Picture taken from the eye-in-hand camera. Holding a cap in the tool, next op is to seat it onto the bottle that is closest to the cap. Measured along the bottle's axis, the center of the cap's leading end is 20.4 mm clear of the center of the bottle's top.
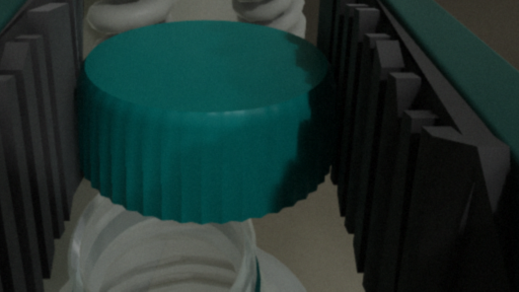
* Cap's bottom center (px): (206, 144)
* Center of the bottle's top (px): (162, 240)
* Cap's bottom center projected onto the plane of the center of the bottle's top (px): (208, 229)
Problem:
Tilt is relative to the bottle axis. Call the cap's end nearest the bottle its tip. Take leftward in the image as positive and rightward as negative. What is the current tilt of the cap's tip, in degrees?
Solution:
3°
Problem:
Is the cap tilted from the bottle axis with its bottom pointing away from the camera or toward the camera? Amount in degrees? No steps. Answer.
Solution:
Toward, 22 degrees
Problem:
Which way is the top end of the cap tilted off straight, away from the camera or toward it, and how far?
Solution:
Away from the camera, 22 degrees
